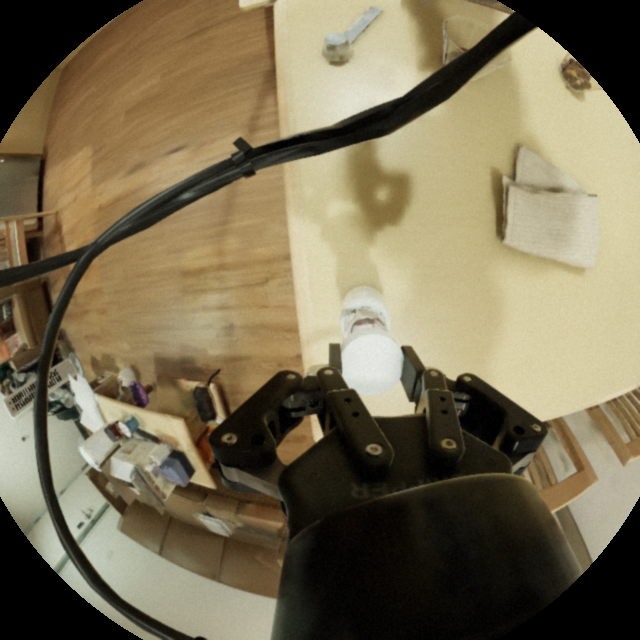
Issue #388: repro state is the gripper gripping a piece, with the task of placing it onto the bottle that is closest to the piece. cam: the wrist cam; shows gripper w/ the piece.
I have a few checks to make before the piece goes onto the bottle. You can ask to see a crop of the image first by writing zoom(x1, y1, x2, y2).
zoom(300, 290, 400, 390)
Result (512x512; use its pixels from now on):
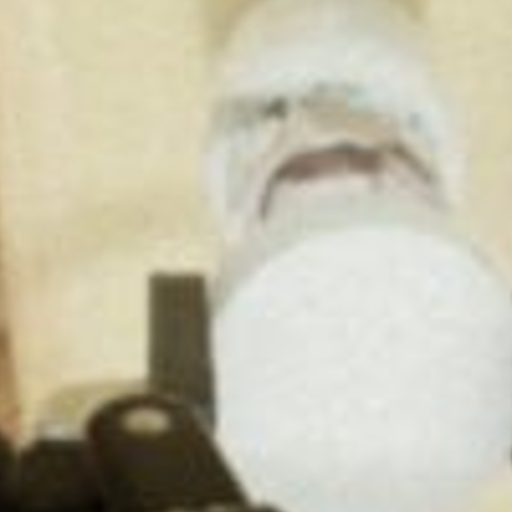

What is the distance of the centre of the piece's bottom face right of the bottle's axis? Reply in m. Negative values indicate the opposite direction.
0.0001

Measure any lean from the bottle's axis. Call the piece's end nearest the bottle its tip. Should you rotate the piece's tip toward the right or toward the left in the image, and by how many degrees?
Toward the right, 6°

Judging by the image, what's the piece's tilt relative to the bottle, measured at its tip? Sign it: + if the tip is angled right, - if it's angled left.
-6°

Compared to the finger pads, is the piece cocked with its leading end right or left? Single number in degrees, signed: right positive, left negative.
0

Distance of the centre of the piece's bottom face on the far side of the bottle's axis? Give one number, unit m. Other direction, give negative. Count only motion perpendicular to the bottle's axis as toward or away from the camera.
0.0002
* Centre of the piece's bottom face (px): (352, 345)
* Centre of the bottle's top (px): (343, 241)
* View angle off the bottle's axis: 23°
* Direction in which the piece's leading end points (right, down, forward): [0.06, -0.22, 0.97]
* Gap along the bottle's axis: 0.0371 m
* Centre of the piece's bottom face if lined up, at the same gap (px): (351, 344)
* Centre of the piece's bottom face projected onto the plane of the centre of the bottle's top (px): (344, 242)
